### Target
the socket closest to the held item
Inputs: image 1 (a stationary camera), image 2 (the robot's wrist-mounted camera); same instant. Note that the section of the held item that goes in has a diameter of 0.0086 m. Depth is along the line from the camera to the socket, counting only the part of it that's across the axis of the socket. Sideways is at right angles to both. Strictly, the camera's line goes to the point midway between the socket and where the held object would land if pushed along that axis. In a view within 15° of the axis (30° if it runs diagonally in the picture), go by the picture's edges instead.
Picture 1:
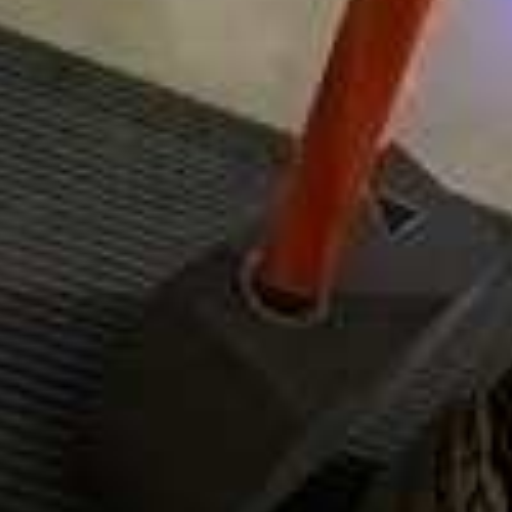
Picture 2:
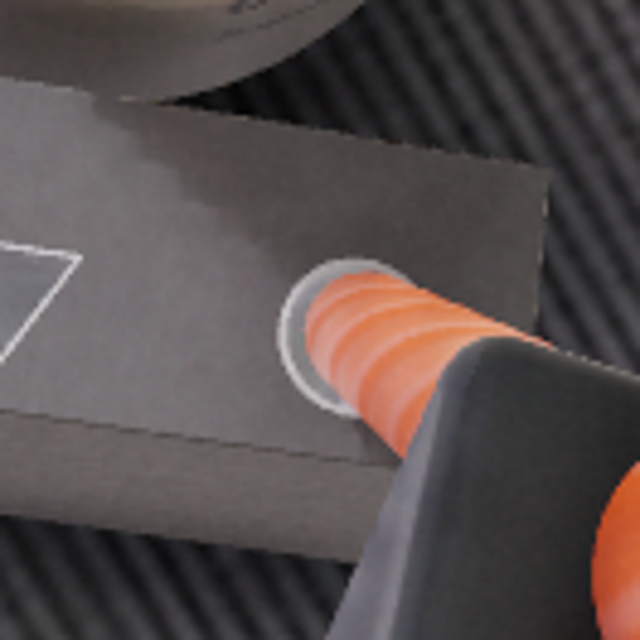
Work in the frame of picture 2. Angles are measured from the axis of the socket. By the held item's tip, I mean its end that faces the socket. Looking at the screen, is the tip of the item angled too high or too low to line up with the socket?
Too high
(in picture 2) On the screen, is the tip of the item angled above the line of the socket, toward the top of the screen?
Yes
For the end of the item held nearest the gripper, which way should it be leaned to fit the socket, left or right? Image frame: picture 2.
right
